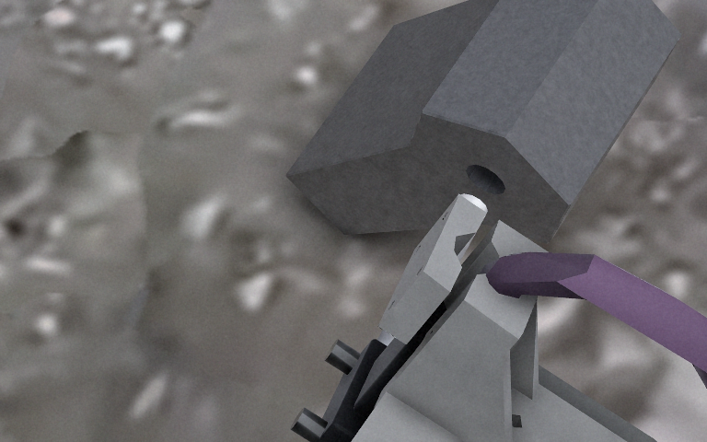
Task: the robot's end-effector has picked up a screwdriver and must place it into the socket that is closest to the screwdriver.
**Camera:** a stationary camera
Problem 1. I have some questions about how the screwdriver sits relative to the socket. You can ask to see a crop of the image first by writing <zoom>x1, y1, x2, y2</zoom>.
<zoom>430, 140, 530, 240</zoom>
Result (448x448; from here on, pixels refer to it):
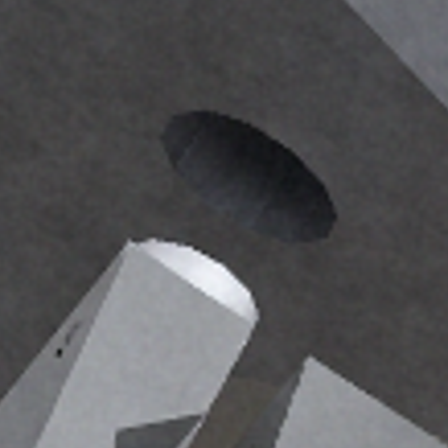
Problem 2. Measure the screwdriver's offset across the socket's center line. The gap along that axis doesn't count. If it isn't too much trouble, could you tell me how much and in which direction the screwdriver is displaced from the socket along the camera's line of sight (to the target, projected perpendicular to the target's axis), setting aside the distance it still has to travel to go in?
1.6 mm toward the camera
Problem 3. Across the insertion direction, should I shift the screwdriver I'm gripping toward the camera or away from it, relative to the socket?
I should shift it away from the camera.
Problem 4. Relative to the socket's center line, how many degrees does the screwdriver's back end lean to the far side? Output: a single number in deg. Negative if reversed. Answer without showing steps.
-5.3
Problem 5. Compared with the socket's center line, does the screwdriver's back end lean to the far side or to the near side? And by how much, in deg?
5.3° to the near side
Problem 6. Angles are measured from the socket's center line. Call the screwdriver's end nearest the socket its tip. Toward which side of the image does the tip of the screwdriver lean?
Left
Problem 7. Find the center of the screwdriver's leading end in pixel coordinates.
[188, 291]
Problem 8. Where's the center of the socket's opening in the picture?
[248, 177]
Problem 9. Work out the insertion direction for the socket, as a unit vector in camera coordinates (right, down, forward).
[0.52, -0.75, 0.41]
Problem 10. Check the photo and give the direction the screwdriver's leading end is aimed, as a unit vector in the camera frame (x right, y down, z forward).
[0.45, -0.75, 0.49]
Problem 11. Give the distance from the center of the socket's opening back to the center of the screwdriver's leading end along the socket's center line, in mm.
8.5
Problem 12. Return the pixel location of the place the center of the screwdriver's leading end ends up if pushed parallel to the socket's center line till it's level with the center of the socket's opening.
[267, 174]
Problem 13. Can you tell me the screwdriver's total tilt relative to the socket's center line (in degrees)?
6.5
